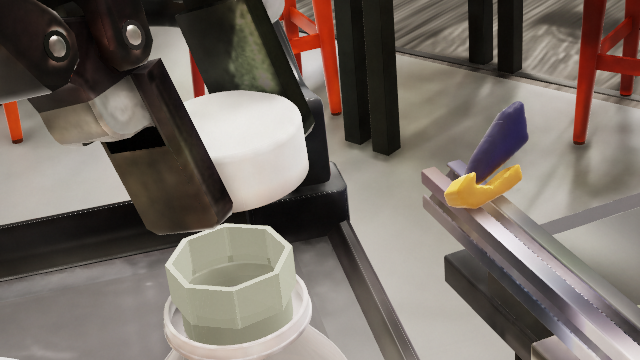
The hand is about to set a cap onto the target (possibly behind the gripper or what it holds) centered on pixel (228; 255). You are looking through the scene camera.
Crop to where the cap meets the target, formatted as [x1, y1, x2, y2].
[130, 90, 400, 360]
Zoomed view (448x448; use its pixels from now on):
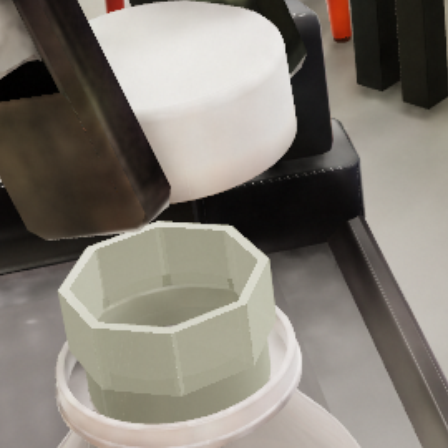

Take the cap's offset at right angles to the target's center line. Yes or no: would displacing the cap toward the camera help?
Yes

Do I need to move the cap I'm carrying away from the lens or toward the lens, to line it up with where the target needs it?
I need to move it toward the lens.
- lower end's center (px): (172, 140)
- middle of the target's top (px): (163, 274)
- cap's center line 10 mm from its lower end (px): (162, 76)
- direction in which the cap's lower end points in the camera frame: [0.10, 0.86, 0.50]
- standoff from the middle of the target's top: 15.4 mm
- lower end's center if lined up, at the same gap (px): (148, 177)
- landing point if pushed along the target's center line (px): (186, 234)
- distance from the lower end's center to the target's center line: 10.3 mm
